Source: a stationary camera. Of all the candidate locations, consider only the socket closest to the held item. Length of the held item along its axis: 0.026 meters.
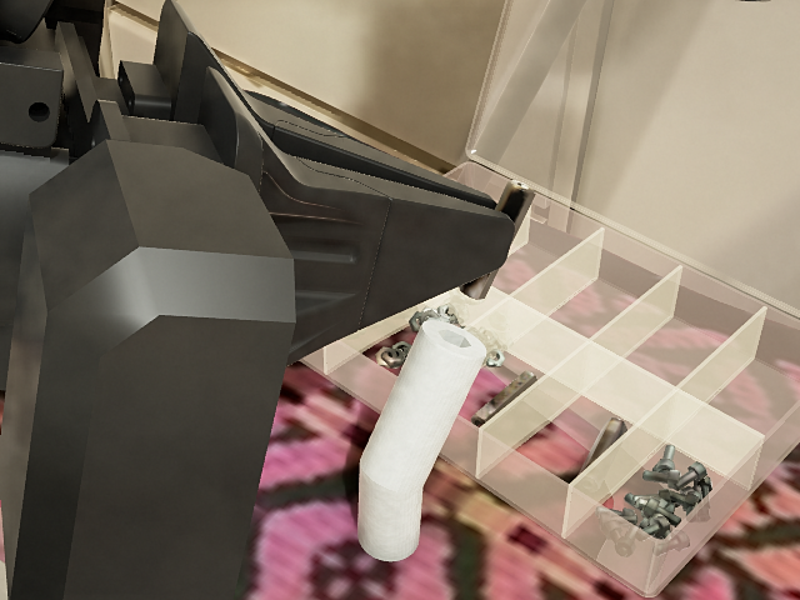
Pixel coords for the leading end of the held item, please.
(470, 293)
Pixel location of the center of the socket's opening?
(454, 338)
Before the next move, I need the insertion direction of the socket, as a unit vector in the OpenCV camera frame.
[-0.38, 0.86, 0.35]
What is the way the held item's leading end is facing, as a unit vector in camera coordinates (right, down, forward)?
[-0.40, 0.85, 0.34]
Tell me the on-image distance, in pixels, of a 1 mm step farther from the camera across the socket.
1.6
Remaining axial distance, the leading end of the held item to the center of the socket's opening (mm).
12.1 mm
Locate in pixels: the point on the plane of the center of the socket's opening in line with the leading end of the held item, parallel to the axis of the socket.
(448, 341)
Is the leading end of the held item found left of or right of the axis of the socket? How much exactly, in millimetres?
1.0 mm left
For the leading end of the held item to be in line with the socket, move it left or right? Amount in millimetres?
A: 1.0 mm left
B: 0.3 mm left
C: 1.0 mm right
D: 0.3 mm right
C
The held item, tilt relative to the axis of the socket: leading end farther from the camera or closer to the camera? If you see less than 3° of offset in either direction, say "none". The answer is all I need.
none
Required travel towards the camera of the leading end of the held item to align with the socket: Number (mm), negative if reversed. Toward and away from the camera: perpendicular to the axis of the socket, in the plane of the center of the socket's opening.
-3.3
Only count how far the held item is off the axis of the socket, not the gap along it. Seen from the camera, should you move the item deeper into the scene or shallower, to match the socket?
Deeper
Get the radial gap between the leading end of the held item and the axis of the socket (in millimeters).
3.4
